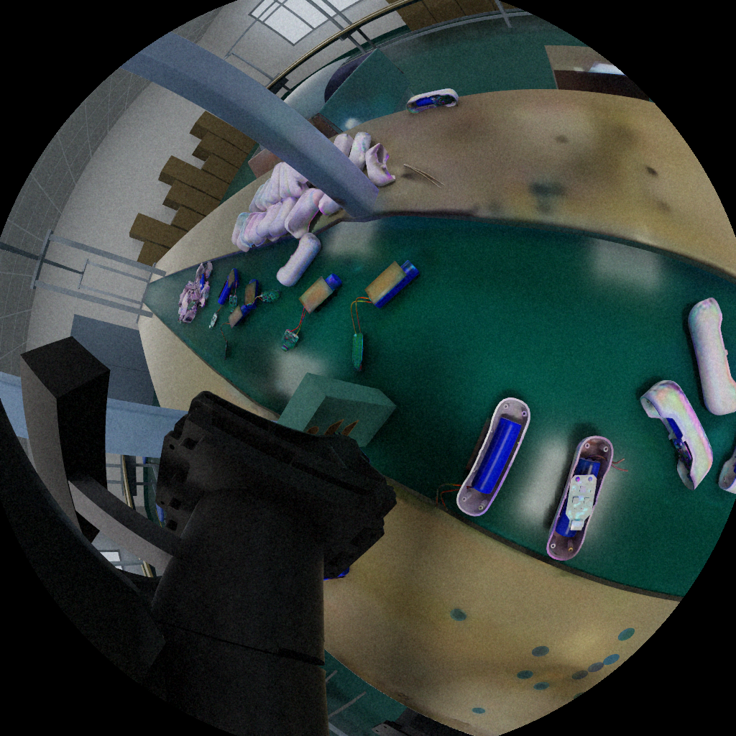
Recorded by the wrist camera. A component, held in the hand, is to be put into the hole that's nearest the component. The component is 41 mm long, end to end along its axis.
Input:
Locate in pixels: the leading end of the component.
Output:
(333, 436)

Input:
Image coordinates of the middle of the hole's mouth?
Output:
(330, 432)

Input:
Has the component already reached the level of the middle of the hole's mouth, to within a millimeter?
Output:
no

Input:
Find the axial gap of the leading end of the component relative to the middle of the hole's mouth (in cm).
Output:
0.5 cm

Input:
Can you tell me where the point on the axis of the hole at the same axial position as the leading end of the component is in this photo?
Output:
(333, 436)

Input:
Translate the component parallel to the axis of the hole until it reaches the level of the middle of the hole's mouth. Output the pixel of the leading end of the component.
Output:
(330, 432)

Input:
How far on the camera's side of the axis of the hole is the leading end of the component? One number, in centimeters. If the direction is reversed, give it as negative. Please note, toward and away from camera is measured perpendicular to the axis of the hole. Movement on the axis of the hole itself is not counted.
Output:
0.0

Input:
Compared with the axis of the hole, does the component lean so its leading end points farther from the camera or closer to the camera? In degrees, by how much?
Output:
farther, 4.7°

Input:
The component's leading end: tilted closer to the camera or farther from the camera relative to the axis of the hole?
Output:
farther

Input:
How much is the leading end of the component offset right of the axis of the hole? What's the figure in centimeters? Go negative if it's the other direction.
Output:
0.0
